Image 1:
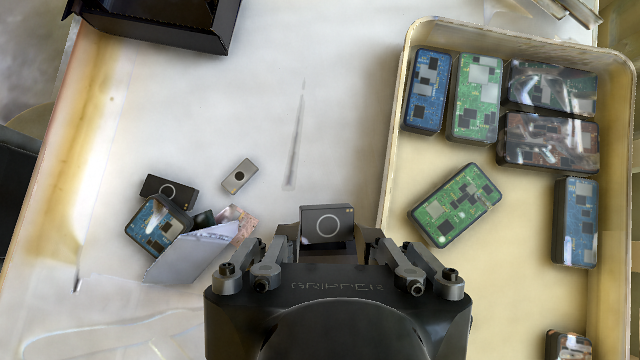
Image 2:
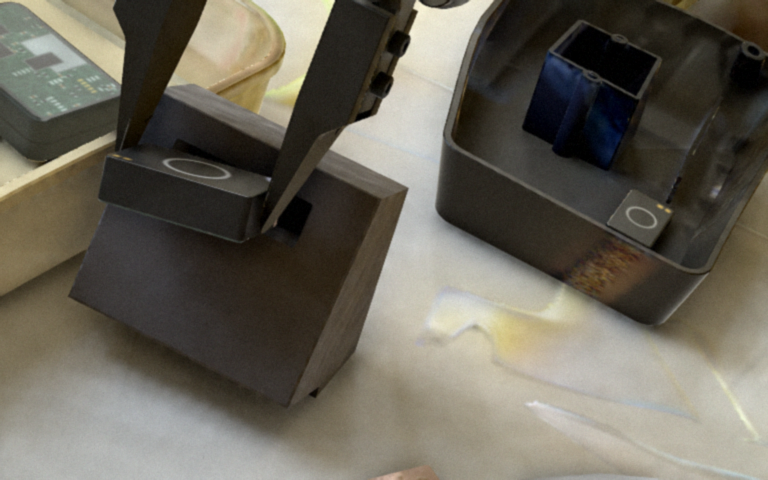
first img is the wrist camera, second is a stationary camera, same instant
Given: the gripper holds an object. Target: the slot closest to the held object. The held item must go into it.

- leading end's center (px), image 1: [326, 239]
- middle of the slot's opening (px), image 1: [319, 246]
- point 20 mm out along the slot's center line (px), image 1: [318, 219]
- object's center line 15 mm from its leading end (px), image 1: [326, 218]
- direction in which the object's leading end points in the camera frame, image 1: [0.00, 0.98, 0.20]
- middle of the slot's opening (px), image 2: [235, 193]
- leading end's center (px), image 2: [211, 183]
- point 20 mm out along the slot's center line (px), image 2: [208, 201]
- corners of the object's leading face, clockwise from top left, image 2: [146, 141], [287, 182], [277, 226], [137, 185]
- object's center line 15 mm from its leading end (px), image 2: [187, 193]
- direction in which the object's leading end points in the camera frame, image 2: [0.28, -0.17, 0.94]
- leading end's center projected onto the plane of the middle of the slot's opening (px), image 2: [218, 181]
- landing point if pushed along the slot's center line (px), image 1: [326, 246]
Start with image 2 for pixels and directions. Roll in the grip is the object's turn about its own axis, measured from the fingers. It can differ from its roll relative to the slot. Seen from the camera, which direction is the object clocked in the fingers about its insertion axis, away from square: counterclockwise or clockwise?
counterclockwise
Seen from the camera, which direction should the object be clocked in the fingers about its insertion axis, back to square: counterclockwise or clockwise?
clockwise
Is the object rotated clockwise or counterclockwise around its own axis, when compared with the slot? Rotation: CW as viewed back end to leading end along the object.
counterclockwise
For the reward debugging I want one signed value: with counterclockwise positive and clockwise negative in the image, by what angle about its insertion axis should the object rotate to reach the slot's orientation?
-10°
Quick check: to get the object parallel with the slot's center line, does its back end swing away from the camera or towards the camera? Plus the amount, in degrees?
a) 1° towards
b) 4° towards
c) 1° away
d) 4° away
b
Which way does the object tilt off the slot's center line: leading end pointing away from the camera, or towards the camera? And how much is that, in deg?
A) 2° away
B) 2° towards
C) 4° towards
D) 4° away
C
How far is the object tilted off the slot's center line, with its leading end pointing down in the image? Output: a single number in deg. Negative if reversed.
-2
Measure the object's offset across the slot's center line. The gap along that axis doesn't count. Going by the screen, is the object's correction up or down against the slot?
The correction is down on the screen.
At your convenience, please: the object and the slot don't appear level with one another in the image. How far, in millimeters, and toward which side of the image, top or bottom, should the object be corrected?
Toward the bottom, 3.6 mm
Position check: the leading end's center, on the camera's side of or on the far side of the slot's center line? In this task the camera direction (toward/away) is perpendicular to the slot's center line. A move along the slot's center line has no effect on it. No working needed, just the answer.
far side
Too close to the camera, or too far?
Too far.
